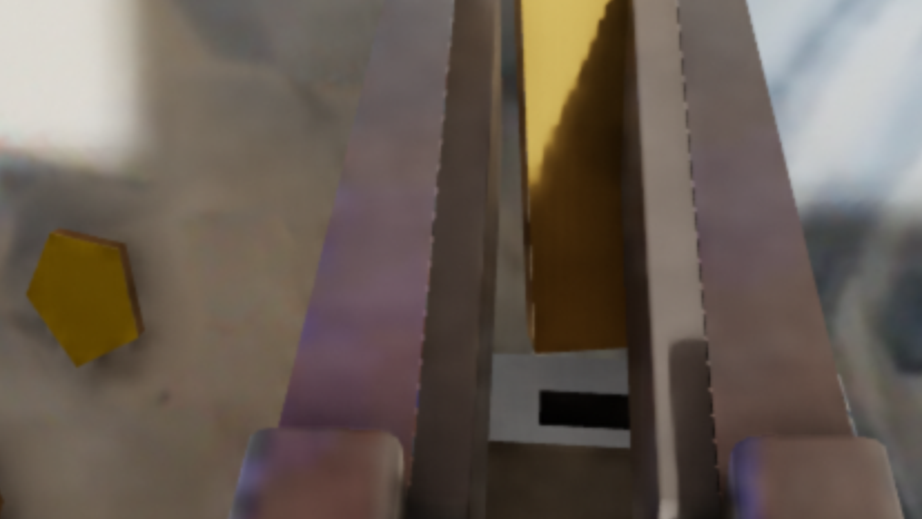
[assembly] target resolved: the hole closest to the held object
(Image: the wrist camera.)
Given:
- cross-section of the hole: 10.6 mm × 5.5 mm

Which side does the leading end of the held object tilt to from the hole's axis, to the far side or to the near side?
Near side

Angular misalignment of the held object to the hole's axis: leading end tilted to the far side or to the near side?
Near side

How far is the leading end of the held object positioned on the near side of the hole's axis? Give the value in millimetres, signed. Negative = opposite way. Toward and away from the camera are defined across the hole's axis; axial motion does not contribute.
3.3

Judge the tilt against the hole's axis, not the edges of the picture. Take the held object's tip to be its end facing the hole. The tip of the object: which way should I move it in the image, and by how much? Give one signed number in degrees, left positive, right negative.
4°

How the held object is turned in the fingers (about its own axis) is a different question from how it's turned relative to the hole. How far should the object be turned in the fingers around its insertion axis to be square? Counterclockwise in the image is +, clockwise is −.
-11°

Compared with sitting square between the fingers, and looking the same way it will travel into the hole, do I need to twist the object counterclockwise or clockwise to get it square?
clockwise

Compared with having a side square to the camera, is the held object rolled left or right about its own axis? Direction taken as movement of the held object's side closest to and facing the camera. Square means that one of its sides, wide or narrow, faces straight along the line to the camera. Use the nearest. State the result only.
Right

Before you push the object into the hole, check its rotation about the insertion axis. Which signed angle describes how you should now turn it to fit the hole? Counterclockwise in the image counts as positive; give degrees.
-12°

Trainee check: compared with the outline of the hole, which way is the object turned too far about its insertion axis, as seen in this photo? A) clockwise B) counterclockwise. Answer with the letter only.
B
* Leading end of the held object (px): x=578, y=342
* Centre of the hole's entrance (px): x=600, y=410
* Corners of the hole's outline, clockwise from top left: x=539, y=390, x=660, y=396, x=663, y=431, x=538, y=425
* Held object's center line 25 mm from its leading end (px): x=577, y=47
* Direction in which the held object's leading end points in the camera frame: [0.02, 0.89, 0.45]
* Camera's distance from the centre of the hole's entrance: 13.5 cm
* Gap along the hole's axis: 8.6 mm
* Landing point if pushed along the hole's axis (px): x=571, y=429
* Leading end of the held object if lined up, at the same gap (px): x=607, y=324
